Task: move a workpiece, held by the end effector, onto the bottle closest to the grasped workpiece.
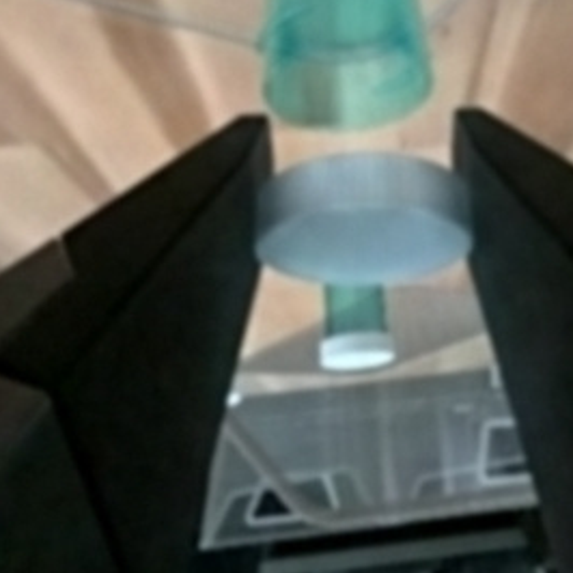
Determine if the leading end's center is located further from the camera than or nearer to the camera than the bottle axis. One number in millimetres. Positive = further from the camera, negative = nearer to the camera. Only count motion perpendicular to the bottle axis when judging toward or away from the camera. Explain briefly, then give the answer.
Leading end at (363, 199), bottle at (349, 92)
Gap along the axis ≈ 12.9 mm
Pushed straight on, it lands at (356, 110)
Its miss has a component of 18.4 px further from the camera
Scale that way ≈ 3.77 px/mm
Offset = 18.4 / 3.77 = 4.9 mm
So: 4.9
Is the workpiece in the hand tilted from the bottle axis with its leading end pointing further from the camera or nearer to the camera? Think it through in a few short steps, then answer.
If it were straight, the workpiece would be seen about 68° from end-on
It's seen about 66° from end-on
Its back end leans 68 - 66 = 2° nearer to the camera, so its leading end points further from the camera
So: Further
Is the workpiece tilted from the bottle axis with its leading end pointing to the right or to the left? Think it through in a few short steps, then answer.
Leading end at (363, 199)
10 mm back along its center line: (365, 281)
If it were straight, that would be at (370, 282)
The difference has a component of 5.0 px to the left
At about 8.59 px/mm, that's 5.0 / 8.59 = 0.6 mm
Its back end leans asin(0.6 / 10) = 3° that way, so its leading end points to the right
So: Right
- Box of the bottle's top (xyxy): [263, 42, 434, 133]
